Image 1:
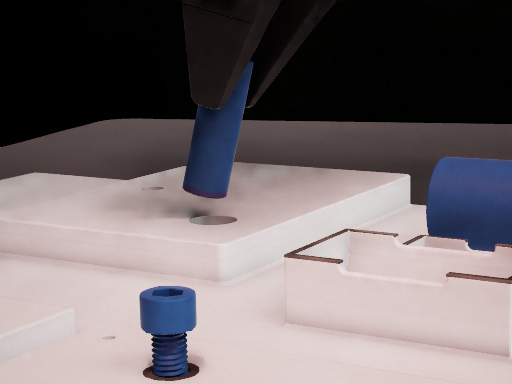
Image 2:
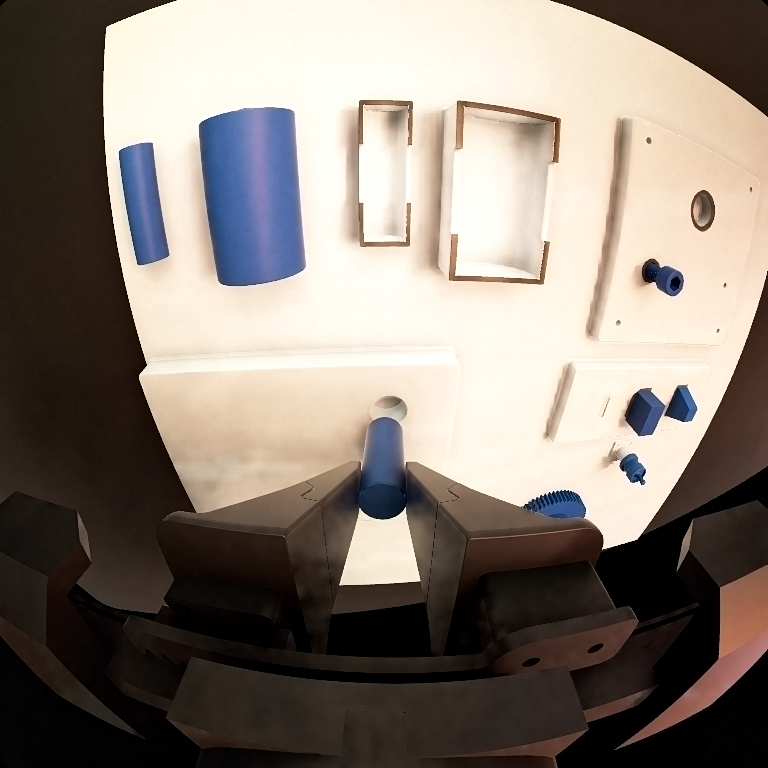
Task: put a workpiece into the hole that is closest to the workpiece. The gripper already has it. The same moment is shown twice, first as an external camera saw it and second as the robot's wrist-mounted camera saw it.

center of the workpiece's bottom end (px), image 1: (204, 192)
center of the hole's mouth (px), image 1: (213, 219)
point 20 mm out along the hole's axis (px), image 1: (211, 163)
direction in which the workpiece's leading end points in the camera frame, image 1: [-0.20, 0.96, 0.21]
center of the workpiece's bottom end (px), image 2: (384, 432)
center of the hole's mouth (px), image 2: (388, 411)
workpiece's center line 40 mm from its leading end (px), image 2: (382, 486)
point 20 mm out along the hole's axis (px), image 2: (392, 440)
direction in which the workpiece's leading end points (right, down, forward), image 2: [0.02, -0.35, 0.94]
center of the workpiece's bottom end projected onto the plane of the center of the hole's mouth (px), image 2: (383, 420)
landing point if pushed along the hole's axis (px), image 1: (205, 217)
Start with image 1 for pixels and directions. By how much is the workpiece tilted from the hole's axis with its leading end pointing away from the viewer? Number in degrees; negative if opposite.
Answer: 3
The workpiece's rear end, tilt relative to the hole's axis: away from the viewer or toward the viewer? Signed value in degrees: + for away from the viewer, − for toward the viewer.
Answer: -3
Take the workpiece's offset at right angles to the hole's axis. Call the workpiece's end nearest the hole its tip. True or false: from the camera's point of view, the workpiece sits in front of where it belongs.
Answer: False
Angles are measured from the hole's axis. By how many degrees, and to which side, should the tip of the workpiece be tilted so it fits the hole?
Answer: 13° to the right
